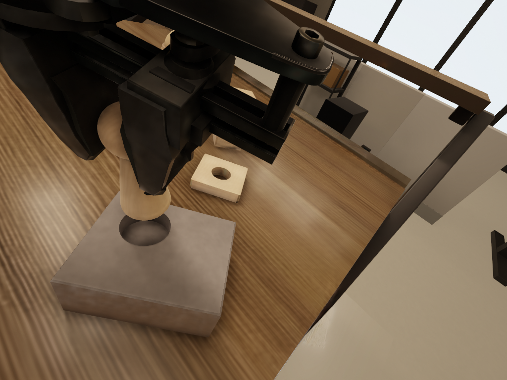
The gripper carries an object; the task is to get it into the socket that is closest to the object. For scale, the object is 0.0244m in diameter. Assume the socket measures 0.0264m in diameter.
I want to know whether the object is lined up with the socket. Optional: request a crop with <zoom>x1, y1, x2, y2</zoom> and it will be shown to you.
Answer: <zoom>100, 170, 200, 270</zoom>
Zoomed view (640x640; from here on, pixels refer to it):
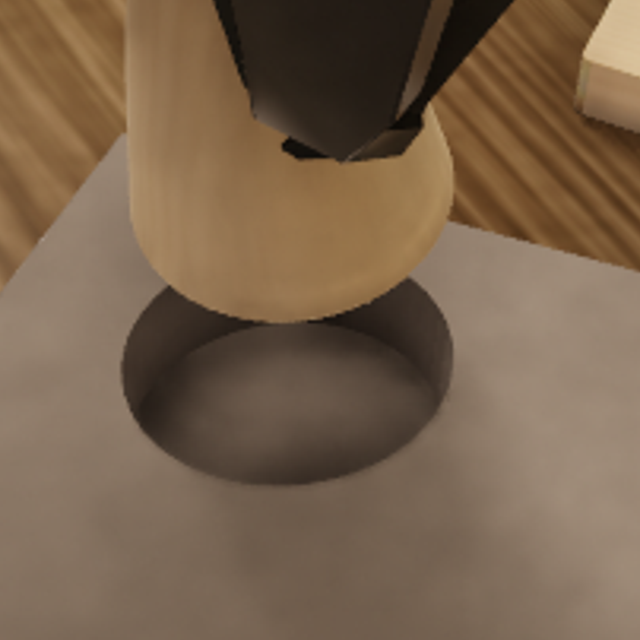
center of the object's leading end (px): (297, 188)
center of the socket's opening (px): (294, 356)
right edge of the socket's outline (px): (454, 353)
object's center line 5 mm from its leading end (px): (290, 157)
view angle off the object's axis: 29.9°
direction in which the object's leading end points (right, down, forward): [-0.26, 0.52, 0.81]
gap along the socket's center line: 16.6 mm
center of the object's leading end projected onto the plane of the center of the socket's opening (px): (292, 316)

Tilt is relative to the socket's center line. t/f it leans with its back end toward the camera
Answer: true

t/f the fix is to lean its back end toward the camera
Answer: false

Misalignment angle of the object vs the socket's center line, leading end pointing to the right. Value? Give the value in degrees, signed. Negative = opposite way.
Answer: 6.7

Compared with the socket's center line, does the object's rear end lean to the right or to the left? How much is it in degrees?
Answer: left, 6.7°

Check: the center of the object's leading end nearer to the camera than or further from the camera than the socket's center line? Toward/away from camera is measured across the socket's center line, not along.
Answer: further

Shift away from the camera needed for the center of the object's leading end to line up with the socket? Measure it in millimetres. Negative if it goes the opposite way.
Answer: -4.5
